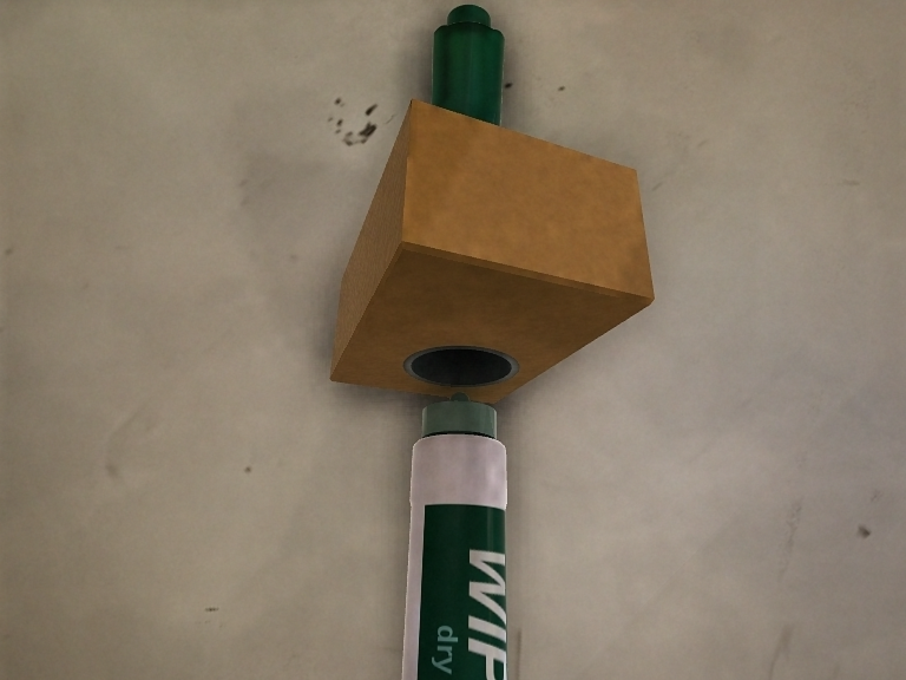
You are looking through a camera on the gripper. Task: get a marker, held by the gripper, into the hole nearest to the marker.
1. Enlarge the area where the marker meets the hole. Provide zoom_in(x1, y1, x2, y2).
zoom_in(230, 270, 640, 680)
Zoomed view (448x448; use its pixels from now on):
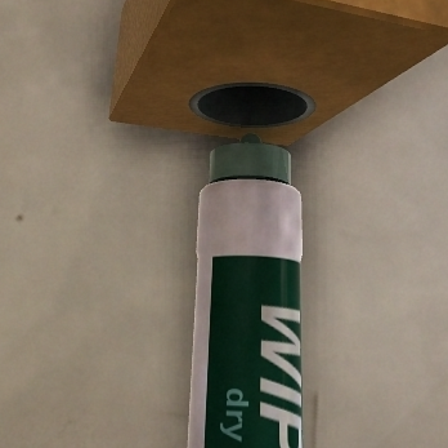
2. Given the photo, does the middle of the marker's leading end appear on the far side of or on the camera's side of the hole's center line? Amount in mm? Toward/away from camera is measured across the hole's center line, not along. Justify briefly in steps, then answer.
Leading end at [250, 133], hole at [252, 107]
Gap along the axis ≈ 1.3 mm
Pushed straight in, it lands at [250, 126]
Its miss has a component of 19.2 px away from the camera
Scale that way ≈ 2.05 px/mm
Offset = 19.2 / 2.05 = 9.4 mm
So: Far side, 9.4 mm
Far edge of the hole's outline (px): [251, 125]
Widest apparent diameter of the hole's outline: 110 px
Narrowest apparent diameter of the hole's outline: 39 px
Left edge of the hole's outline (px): [197, 106]
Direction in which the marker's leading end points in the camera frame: [0.02, -0.91, 0.42]
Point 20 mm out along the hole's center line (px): [249, 236]
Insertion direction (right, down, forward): [0.02, -0.92, 0.40]
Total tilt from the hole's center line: 1°
